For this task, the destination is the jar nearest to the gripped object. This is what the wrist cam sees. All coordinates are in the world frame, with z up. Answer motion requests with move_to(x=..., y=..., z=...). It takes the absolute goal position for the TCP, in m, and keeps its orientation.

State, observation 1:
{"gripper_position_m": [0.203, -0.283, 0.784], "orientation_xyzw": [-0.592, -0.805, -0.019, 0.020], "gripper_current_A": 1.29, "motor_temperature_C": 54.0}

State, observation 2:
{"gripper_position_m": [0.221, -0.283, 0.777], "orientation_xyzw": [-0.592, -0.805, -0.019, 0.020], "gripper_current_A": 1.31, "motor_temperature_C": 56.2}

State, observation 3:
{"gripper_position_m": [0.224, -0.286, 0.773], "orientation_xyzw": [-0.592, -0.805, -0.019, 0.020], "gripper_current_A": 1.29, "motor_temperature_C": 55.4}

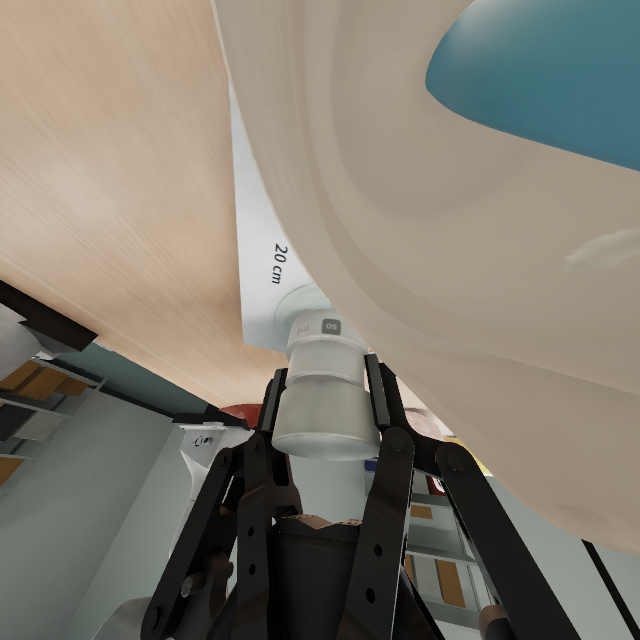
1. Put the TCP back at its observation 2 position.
move_to(x=0.221, y=-0.283, z=0.777)
